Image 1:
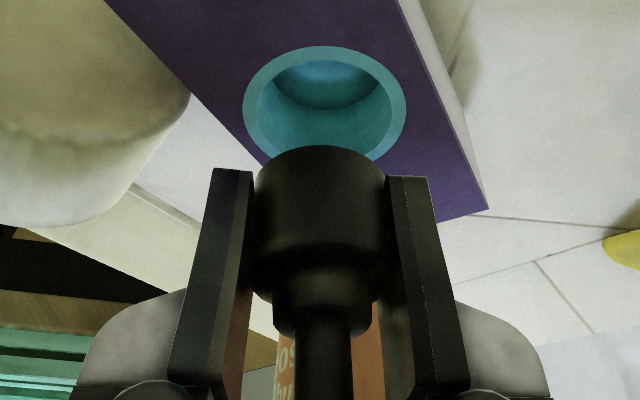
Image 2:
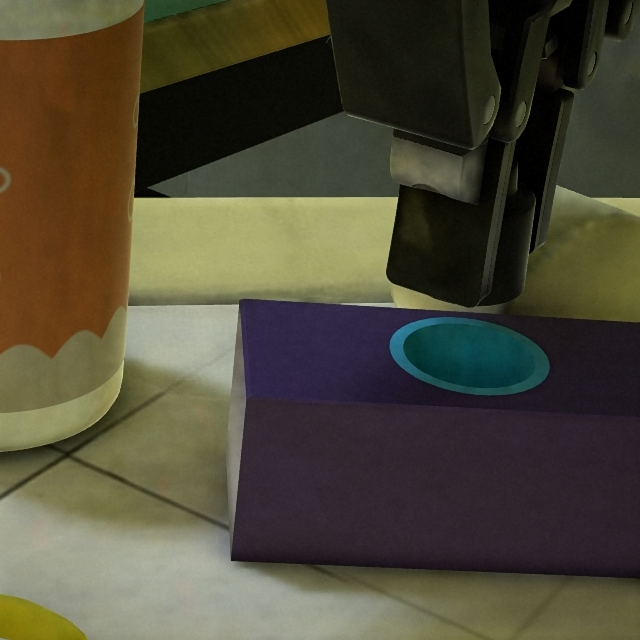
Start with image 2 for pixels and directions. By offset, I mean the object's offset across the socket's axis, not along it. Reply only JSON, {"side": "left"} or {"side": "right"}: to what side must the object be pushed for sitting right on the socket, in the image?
{"side": "right"}
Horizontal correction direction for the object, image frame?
right
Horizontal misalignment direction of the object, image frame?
left
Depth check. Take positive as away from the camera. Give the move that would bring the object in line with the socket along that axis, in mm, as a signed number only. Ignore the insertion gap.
-1
